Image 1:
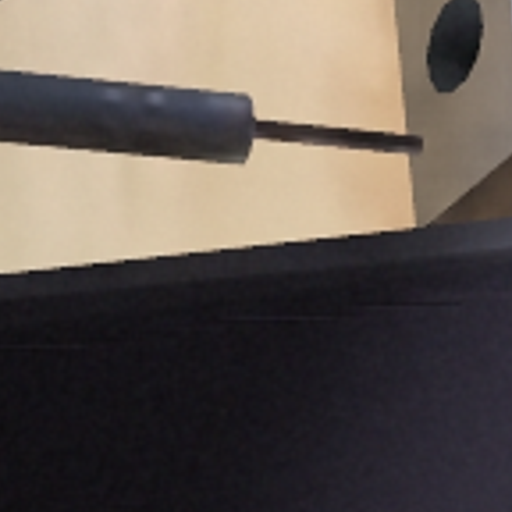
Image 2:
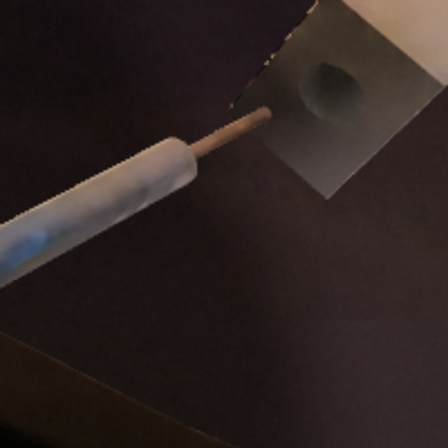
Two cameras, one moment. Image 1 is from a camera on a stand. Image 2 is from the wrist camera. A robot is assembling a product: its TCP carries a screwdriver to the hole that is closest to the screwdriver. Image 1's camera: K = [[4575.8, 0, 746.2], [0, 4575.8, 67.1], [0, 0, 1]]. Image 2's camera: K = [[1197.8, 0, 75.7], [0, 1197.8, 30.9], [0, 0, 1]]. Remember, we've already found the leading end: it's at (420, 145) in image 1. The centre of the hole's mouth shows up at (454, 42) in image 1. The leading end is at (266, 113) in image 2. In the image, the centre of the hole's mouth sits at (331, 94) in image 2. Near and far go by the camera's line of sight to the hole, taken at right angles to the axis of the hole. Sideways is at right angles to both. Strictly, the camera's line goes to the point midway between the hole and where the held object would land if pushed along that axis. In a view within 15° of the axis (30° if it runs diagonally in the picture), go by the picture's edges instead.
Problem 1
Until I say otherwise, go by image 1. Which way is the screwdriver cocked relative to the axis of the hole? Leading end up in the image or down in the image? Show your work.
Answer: Leading end at (420, 145)
30 mm back along its center line: (48, 109)
If it were straight, that would be at (87, 56)
The difference has a component of 62.8 px down in the image
At about 13.18 px/mm, that's 62.8 / 13.18 = 4.8 mm
Its back end leans asin(4.8 / 30) = 9° that way, so its leading end points up in the image
Answer: up
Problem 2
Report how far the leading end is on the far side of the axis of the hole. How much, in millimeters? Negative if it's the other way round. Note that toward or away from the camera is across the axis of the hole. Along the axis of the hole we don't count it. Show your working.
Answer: Image 1: leading end at (420, 145), hole at (454, 42)
Image 2: leading end at (266, 113), hole at (331, 94)
Let g be the gap along the axis, d the offset away from image 1's camera, and s the offset downward in image 1
s ≈ 8.6 mm
In image 1 it looks 0.4 mm out along the axis: 0.86 g + 0.51 d - 0.01 s = 0.4
In image 2 it looks 6.5 mm out along the axis: 0.69 g - 0.46 d + 0.56 s = 6.5
Solving: g = 1.4 mm, d = -1.5 mm
Answer: -1.5
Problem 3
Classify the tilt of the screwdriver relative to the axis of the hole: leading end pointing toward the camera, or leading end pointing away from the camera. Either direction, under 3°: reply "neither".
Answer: toward
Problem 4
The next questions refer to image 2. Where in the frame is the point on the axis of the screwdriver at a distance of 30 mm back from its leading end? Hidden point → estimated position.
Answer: (72, 216)
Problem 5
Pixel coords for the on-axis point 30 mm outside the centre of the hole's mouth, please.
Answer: (191, 259)
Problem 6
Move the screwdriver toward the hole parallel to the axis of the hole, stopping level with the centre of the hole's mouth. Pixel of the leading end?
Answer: (271, 106)
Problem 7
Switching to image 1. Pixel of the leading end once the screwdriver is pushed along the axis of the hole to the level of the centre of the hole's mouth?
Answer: (434, 149)
